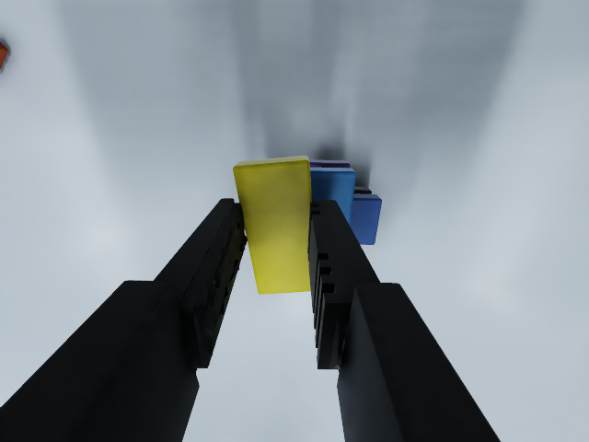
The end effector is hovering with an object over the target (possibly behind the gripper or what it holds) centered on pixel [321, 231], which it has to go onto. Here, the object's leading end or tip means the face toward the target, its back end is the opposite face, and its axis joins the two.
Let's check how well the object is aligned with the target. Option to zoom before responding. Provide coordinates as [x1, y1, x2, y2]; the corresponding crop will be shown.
[160, 100, 400, 340]
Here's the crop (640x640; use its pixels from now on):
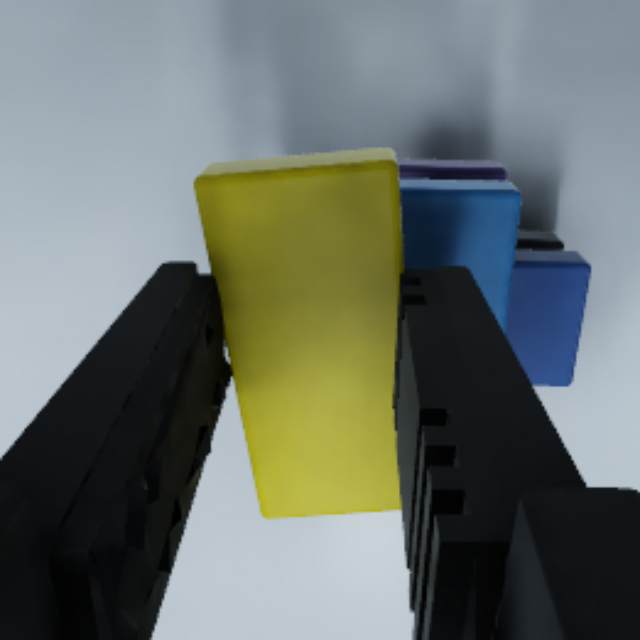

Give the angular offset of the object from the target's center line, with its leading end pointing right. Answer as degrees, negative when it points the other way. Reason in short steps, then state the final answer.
Leading end at x=322, y=337
10 mm back along its center line: x=318, y=384
If it were straight, that would be at x=315, y=380
The difference has a component of 2.0 px right
At about 9.64 px/mm, that's 2.0 / 9.64 = 0.2 mm
Its back end leans asin(0.2 / 10) = 1° that way, so its leading end points left
Final answer: -1

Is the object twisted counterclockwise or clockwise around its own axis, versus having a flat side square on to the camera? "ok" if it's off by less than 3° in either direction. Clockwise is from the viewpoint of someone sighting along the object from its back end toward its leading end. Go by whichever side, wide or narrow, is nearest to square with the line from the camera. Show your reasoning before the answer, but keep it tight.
Across its leading end, its midline runs from x=240, y=344 to x=406, y=331
Square to the camera, that would run from x=239, y=329 to x=405, y=346
So it's rolled about 12° counterclockwise
Final answer: counterclockwise

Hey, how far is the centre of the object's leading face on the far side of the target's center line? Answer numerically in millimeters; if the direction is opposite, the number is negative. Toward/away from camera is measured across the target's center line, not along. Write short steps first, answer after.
Leading end at x=322, y=337, target at x=431, y=349
Gap along the axis ≈ 9.6 mm
Pushed straight on, it lands at x=328, y=305
Its miss has a component of 46.1 px to the near side
Scale that way ≈ 6.86 px/mm
Offset = 46.1 / 6.86 = 6.7 mm
Final answer: -6.7

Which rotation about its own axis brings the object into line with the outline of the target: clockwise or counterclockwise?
clockwise

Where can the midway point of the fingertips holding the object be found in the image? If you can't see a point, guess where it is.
x=316, y=333

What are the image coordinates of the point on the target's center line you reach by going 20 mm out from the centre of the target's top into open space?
x=446, y=435

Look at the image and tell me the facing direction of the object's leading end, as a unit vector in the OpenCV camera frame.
[0.00, -0.46, 0.89]

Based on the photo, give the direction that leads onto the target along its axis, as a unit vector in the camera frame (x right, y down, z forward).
[0.02, -0.41, 0.91]
